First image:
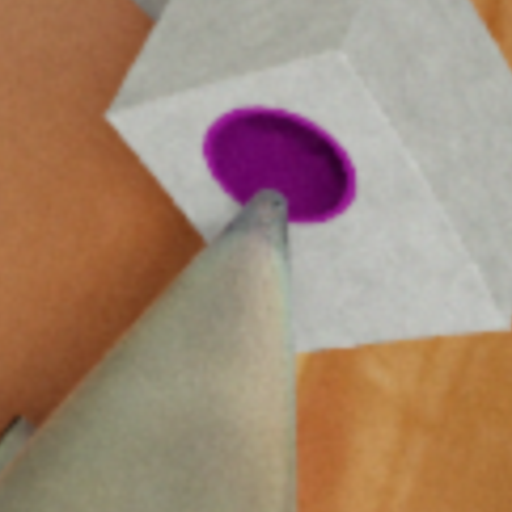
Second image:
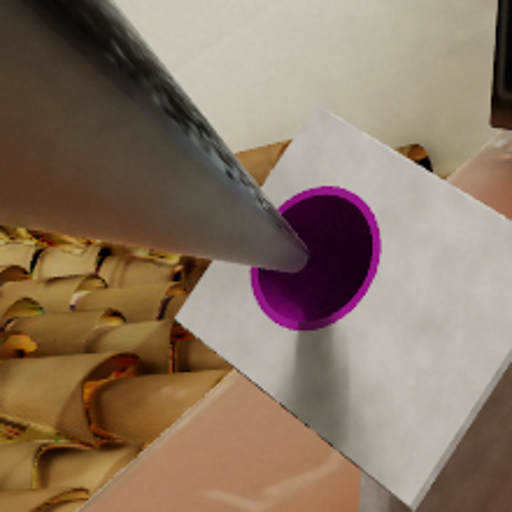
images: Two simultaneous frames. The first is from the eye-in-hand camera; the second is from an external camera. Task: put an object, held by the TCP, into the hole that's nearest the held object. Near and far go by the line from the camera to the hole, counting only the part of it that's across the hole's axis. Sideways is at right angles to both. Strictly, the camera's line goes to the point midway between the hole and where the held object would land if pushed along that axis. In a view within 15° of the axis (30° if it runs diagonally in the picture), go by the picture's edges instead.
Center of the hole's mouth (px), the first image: (279, 166)
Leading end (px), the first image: (273, 193)
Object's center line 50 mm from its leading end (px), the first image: (184, 436)
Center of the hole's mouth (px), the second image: (314, 257)
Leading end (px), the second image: (303, 262)
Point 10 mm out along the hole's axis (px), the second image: (270, 233)
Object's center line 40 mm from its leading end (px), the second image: (83, 132)
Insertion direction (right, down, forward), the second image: [0.37, 0.29, 0.88]
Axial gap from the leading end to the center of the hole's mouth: 3.7 mm
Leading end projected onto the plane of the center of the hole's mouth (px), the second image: (318, 270)
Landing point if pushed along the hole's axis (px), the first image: (279, 178)
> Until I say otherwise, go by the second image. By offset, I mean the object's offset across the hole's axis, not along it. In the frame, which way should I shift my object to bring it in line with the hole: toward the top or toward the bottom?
top
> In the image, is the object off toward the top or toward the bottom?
Bottom
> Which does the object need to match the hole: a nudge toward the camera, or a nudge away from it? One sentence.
It needs a nudge away from the camera.
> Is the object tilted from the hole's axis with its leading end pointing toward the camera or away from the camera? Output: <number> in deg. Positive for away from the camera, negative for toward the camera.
0
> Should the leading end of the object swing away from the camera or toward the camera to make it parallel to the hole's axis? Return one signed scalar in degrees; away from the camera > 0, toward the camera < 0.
0
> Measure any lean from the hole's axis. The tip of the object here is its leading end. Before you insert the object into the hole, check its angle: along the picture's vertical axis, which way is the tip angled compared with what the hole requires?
Down
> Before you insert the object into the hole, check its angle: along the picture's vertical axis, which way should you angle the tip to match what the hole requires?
Up
